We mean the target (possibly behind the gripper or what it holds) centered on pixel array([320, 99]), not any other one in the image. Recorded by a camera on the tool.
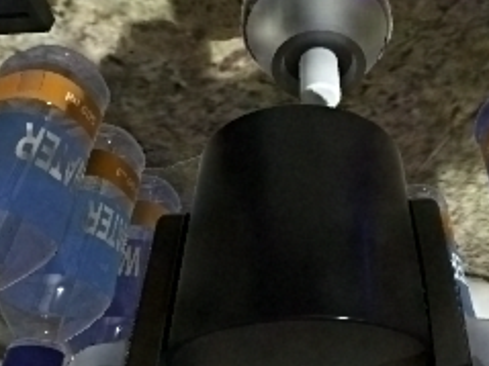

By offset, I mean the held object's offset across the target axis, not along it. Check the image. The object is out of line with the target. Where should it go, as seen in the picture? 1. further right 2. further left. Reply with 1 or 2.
1
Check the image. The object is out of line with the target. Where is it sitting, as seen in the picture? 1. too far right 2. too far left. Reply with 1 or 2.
2
